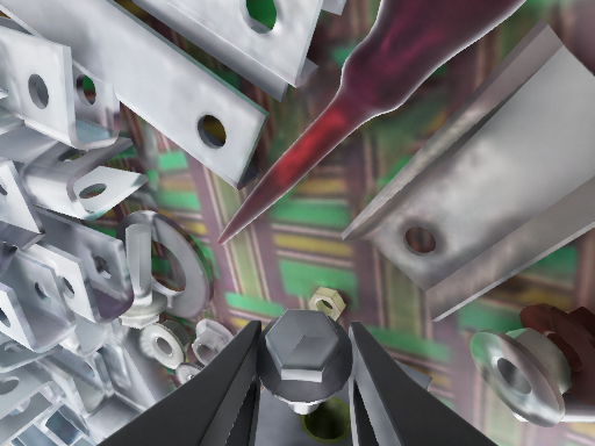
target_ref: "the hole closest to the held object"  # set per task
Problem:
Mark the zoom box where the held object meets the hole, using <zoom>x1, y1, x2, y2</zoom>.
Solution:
<zoom>190, 256, 380, 446</zoom>
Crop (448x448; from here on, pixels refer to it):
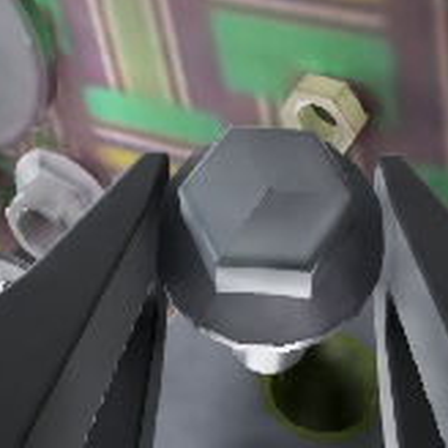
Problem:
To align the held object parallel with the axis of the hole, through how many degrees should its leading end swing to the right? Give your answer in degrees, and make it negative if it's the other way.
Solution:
0
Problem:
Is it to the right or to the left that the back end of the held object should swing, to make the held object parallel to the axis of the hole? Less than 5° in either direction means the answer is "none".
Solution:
none
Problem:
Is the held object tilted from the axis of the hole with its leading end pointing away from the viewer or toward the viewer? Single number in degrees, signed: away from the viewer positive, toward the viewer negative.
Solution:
16
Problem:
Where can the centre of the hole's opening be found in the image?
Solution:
[322, 383]
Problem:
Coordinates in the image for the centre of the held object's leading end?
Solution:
[269, 334]
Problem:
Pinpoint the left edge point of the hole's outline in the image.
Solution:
[269, 379]
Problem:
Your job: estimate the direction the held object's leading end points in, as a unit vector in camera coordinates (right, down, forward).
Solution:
[0.01, 0.71, 0.71]
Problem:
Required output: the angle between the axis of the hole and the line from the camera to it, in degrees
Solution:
36
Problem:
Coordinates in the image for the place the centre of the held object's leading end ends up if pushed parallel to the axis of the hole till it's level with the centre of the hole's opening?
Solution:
[269, 381]
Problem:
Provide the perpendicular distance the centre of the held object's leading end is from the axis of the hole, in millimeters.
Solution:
7
